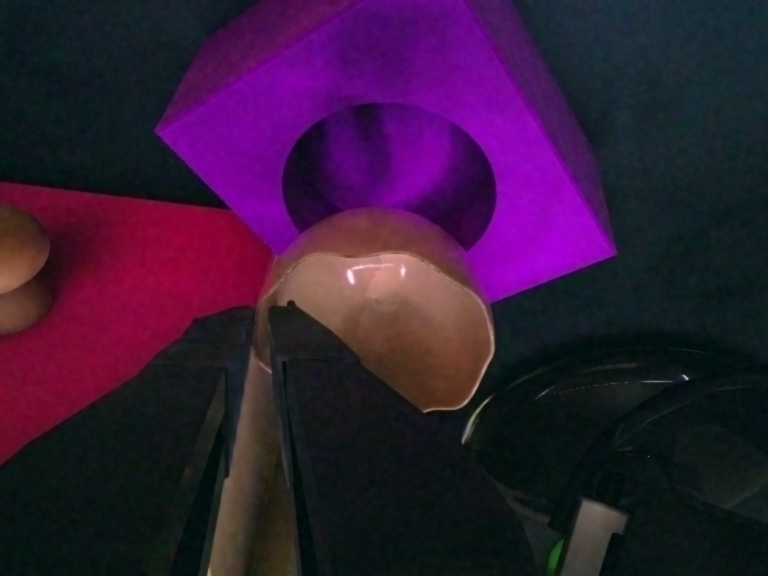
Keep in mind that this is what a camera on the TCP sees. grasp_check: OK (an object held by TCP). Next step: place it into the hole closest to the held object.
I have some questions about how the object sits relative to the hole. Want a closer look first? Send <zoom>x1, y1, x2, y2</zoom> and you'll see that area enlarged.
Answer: <zoom>190, 10, 590, 410</zoom>
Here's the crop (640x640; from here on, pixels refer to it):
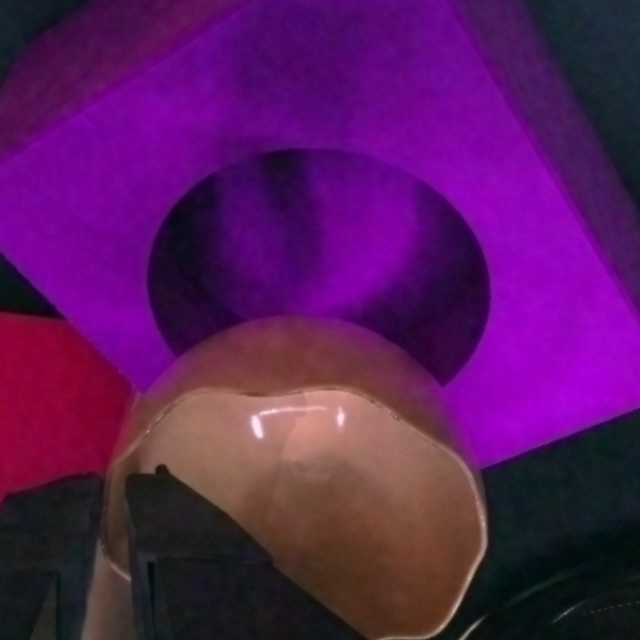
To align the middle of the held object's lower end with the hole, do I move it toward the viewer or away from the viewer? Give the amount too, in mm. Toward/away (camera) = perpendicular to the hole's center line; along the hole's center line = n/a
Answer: 11.3 mm toward
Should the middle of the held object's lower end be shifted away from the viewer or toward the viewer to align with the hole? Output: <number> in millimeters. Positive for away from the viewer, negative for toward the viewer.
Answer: -11.3
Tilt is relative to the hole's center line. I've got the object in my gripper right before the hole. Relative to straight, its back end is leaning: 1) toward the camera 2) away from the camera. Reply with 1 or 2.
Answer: 1
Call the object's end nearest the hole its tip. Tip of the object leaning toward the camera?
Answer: No
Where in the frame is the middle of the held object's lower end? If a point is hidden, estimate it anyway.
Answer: (309,386)
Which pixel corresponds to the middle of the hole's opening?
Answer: (317,300)
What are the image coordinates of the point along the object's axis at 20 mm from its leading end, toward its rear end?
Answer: (297,485)
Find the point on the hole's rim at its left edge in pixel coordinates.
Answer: (147,280)
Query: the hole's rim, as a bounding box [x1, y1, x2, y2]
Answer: [147, 148, 490, 424]
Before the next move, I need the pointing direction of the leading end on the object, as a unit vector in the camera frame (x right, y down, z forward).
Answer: [0.07, -0.64, 0.76]
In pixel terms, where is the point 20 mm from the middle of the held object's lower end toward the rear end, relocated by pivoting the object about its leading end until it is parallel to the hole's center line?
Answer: (297,494)
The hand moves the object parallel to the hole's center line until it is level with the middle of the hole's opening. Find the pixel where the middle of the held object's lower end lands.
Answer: (311,365)
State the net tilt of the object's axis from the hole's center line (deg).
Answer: 5
